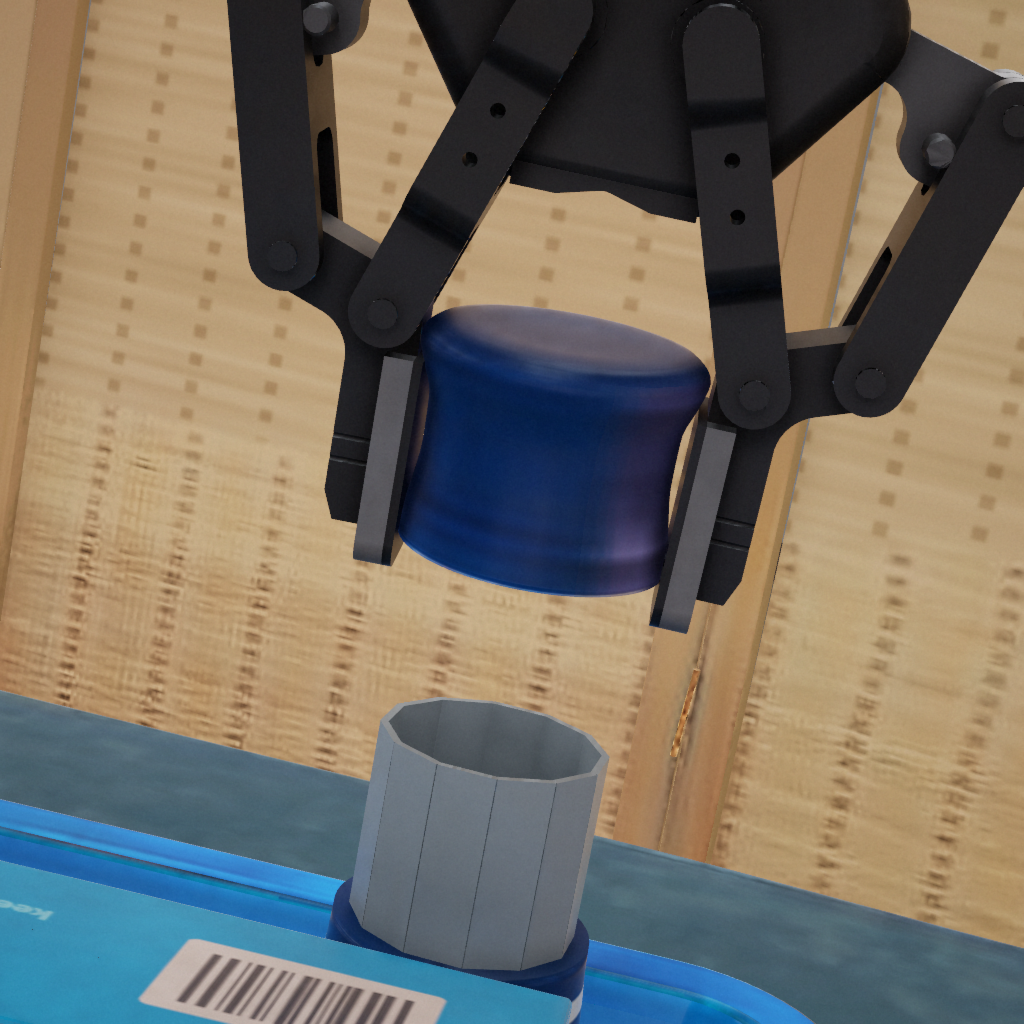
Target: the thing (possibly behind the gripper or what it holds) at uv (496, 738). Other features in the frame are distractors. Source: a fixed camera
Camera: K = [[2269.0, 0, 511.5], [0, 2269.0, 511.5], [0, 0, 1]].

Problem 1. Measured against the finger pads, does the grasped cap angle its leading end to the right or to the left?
right
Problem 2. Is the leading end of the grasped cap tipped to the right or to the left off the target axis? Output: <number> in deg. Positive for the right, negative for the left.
0
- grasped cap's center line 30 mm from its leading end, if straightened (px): (562, 381)
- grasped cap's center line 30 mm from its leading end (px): (561, 383)
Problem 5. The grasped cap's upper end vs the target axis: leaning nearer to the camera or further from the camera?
nearer
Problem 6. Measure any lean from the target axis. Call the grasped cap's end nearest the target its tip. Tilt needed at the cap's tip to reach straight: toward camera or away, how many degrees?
Toward, 3°
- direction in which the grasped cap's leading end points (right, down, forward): [-0.17, 0.94, 0.28]
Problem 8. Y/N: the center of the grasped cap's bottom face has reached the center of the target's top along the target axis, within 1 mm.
no
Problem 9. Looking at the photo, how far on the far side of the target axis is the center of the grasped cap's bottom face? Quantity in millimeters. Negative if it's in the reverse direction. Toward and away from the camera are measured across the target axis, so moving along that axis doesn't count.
5
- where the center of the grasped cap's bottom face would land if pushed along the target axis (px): (497, 729)
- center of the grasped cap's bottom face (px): (531, 548)
